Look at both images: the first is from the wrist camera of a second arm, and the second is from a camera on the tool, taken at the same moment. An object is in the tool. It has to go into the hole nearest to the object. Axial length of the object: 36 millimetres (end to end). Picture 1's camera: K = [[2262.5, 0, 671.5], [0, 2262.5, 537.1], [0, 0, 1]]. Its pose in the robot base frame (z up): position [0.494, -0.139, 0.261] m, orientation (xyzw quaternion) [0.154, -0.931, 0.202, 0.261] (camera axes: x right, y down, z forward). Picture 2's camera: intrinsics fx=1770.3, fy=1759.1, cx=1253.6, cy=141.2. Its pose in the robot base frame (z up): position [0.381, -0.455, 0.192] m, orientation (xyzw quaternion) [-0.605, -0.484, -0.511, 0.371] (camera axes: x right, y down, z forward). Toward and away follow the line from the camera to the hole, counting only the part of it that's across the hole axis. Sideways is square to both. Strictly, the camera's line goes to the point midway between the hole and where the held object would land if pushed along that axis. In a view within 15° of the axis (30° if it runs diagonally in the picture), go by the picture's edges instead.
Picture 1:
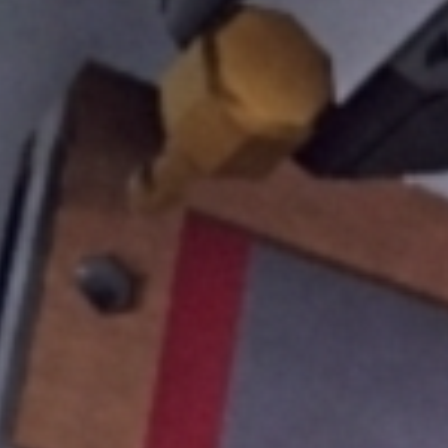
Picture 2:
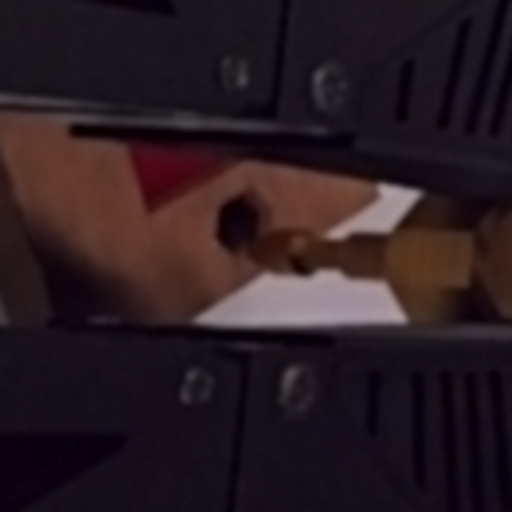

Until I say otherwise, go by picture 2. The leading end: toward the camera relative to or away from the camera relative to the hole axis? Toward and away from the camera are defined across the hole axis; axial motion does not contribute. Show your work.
Picture 2: leading end at [252, 250], hole at [244, 225]
Picture 1: leading end at [139, 208], hole at [109, 278]
Let g be the gap along the axis, d the offset away from picture 2's camera, and s the offset downward in picture 2
s ≈ 3.0 mm
In picture 2 it looks 1.1 mm out along the axis: 0.75 g + 0.66 d - 0.01 s = 1.1
In picture 1 it looks 8.4 mm out along the axis: 0.52 g - 0.85 d + 0.03 s = 8.4
Solving: g = 6.6 mm, d = -5.8 mm
Answer: Toward
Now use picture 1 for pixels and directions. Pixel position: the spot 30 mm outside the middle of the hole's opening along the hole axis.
[208, 171]
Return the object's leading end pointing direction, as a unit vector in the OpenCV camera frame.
[-0.57, 0.29, 0.77]
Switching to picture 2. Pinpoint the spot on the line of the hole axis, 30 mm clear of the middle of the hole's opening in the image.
[458, 239]
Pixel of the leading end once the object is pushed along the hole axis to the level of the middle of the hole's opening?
[205, 247]
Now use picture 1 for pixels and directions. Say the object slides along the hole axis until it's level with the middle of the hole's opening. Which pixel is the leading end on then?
[119, 231]
